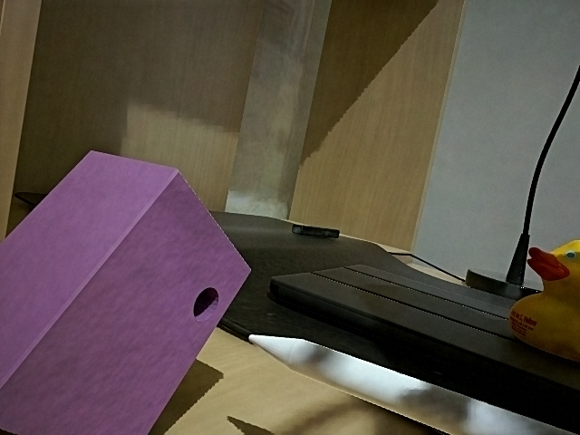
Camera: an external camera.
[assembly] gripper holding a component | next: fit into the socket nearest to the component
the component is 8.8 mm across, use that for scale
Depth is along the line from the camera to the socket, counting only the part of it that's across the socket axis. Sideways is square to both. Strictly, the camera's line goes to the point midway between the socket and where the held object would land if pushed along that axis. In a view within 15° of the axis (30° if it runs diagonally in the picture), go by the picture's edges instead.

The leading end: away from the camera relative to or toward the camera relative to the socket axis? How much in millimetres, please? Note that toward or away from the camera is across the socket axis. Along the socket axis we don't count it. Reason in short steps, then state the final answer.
Leading end at (249, 337), socket at (206, 304)
Gap along the axis ≈ 15.6 mm
Pushed straight in, it lands at (211, 319)
Its miss has a component of 11.3 px away from the camera
Scale that way ≈ 2.02 px/mm
Offset = 11.3 / 2.02 = 5.6 mm
Final answer: 5.6 mm away
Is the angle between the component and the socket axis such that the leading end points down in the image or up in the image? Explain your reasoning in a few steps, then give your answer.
Leading end at (249, 337)
50 mm back along its center line: (417, 399)
If it were straight, that would be at (414, 412)
The difference has a component of 13.2 px up in the image
At about 4.48 px/mm, that's 13.2 / 4.48 = 2.9 mm
Its rear end leans asin(2.9 / 50) = 3° that way, so its leading end points down in the image
Final answer: Down
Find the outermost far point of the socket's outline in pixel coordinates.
(216, 308)
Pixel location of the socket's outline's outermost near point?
(196, 299)
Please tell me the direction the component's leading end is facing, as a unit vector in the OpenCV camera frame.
[-0.83, -0.14, 0.54]
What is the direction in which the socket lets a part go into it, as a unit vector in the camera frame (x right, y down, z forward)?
[-0.82, -0.20, 0.54]
